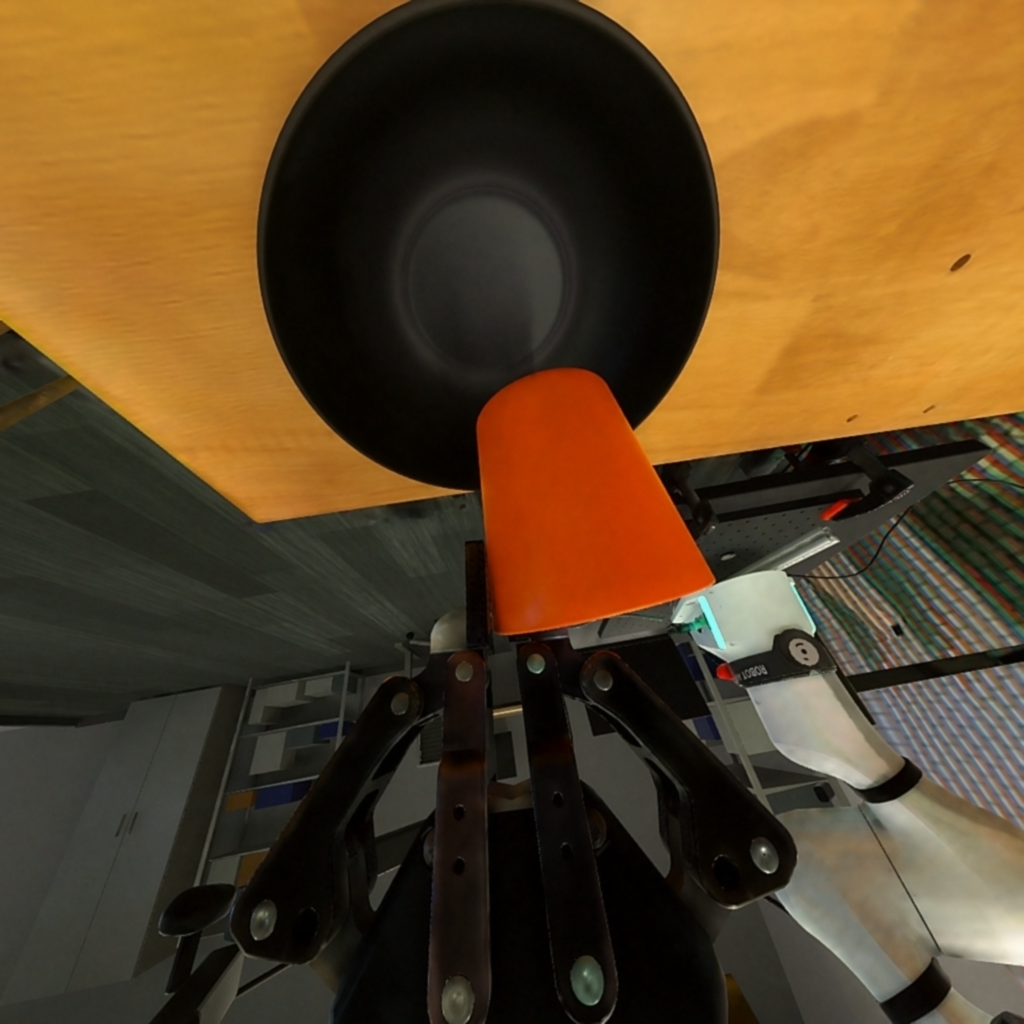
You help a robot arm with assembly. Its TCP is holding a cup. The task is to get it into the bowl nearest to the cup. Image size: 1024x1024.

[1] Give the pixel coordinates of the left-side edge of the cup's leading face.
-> (480, 428)

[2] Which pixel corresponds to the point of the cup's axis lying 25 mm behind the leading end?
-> (555, 462)

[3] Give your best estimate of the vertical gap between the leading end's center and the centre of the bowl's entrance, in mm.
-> 16

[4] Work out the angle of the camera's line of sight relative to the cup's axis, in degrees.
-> 60.5

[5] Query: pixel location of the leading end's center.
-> (539, 409)

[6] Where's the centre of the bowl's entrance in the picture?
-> (504, 364)

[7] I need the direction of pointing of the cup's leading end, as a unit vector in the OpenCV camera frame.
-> [-0.24, -0.94, 0.24]

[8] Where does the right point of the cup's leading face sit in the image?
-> (602, 389)

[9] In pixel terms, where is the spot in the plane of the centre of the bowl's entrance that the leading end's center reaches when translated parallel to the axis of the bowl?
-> (532, 386)

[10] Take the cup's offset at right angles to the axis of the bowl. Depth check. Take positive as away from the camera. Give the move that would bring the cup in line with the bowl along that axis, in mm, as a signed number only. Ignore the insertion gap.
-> -15

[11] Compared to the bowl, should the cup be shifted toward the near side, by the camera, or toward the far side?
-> Toward the near side, 15 mm.

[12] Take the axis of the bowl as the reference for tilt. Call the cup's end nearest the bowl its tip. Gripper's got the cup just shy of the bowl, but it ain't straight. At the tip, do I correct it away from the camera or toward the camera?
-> Away

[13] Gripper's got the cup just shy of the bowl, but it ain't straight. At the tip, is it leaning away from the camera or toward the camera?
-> Toward
